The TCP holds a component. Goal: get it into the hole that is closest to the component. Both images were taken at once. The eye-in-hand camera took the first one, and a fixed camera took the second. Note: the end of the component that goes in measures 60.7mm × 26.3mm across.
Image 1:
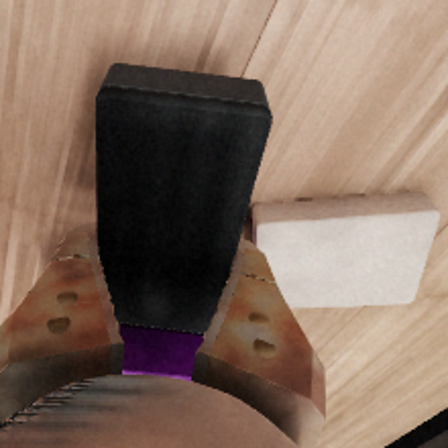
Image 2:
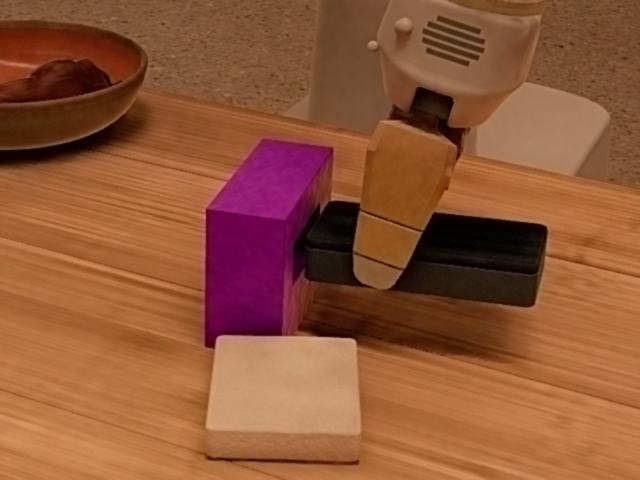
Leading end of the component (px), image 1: (158, 307)
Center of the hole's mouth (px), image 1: (162, 308)
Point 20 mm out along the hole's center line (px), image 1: (166, 285)
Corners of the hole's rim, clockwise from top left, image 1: (110, 282), (217, 294), (220, 337), (102, 324)
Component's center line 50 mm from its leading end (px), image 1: (167, 243)
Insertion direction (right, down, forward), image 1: [-0.09, 0.81, 0.58]
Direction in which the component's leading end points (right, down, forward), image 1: [-0.08, 0.80, 0.60]
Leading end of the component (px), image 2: (315, 238)
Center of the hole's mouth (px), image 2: (306, 243)
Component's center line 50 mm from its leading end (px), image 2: (400, 249)
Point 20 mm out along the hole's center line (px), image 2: (340, 248)
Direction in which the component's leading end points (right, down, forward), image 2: [-0.97, -0.12, 0.20]
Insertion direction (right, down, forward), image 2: [-0.97, -0.14, 0.20]
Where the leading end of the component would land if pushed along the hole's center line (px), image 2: (307, 237)
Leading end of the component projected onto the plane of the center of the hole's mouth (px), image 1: (157, 312)
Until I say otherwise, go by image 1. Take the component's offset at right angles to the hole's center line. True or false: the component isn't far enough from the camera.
True
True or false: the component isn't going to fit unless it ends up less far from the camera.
False
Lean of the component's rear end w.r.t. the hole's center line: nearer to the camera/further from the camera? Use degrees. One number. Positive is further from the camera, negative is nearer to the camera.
-1.0
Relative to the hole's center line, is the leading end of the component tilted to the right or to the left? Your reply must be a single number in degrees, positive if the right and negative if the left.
0.5
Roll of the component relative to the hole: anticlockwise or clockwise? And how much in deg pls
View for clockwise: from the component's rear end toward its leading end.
Clockwise, 1.1°
